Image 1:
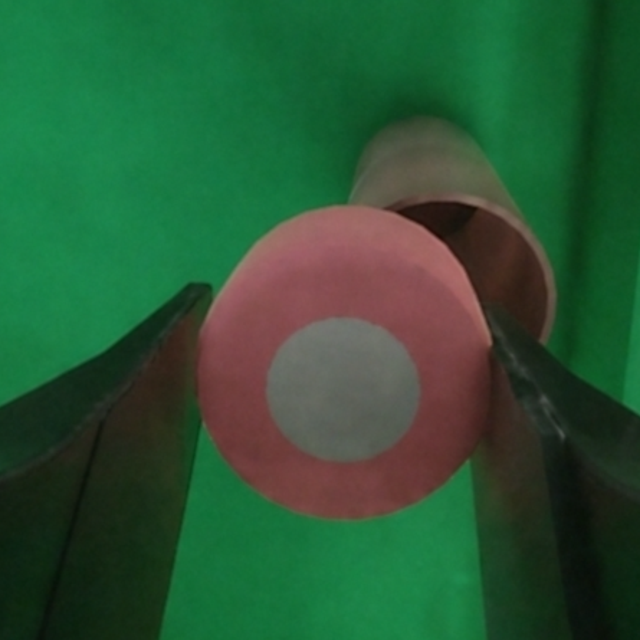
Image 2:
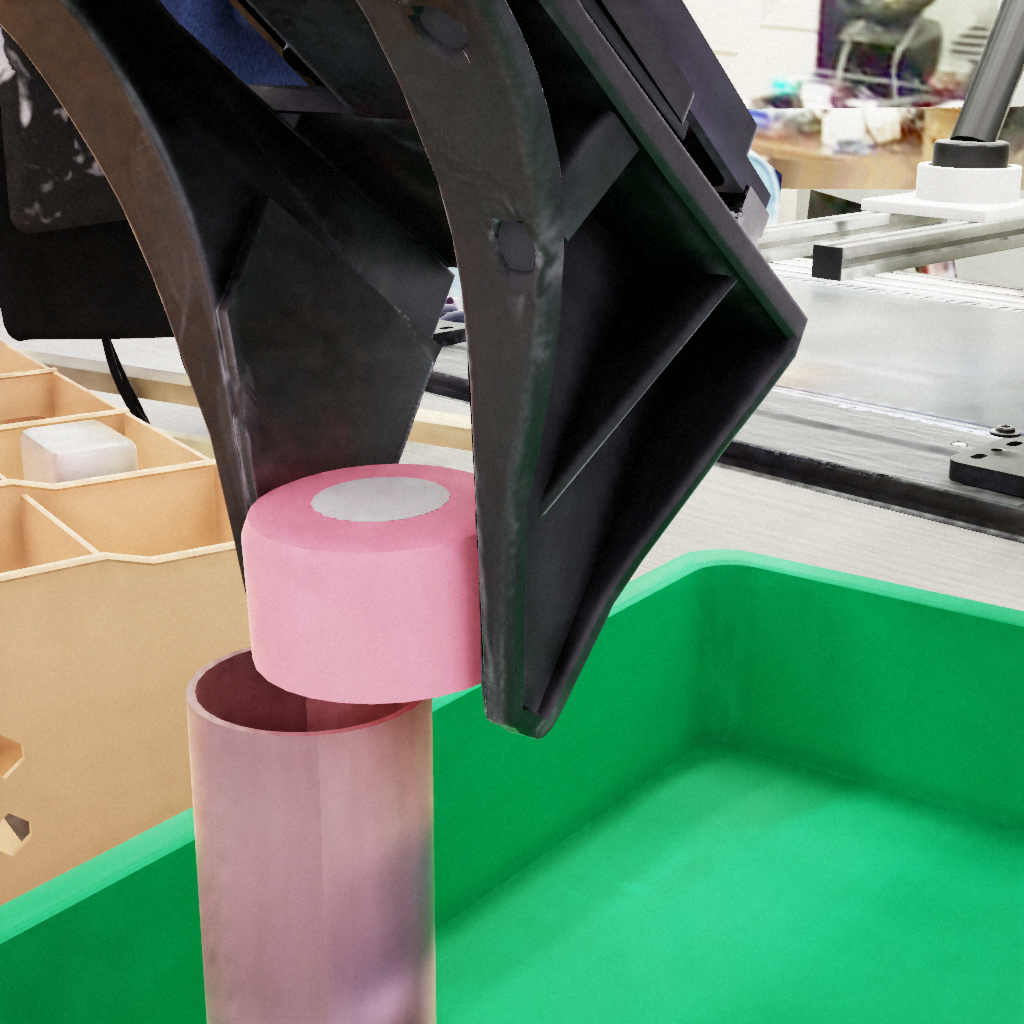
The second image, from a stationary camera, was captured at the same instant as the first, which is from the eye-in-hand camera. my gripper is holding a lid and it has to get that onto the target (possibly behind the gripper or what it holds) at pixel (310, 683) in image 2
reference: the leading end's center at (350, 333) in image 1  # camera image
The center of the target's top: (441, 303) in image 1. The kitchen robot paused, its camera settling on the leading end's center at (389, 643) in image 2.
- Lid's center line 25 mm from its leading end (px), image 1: (343, 391)
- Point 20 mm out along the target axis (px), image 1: (447, 346)
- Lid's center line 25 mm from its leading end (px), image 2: (380, 498)
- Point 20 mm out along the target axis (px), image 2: (305, 572)
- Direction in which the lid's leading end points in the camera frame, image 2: [0.03, 0.94, 0.33]
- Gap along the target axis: 0.0103 m
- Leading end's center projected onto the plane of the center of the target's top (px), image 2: (391, 701)
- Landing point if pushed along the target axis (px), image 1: (352, 312)

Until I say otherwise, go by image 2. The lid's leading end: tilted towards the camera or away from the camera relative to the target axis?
Away

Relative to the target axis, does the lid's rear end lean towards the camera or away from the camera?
Towards

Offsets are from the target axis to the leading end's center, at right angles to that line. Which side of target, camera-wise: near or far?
Near.

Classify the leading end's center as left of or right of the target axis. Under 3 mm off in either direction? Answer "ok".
Right

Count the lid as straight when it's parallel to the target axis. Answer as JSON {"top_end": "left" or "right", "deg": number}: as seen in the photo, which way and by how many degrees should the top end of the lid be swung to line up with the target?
{"top_end": "right", "deg": 2}

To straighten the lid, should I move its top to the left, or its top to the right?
Top to the right

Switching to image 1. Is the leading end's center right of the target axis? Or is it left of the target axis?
Left

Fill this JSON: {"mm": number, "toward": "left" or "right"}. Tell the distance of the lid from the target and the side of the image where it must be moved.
{"mm": 16.0, "toward": "right"}
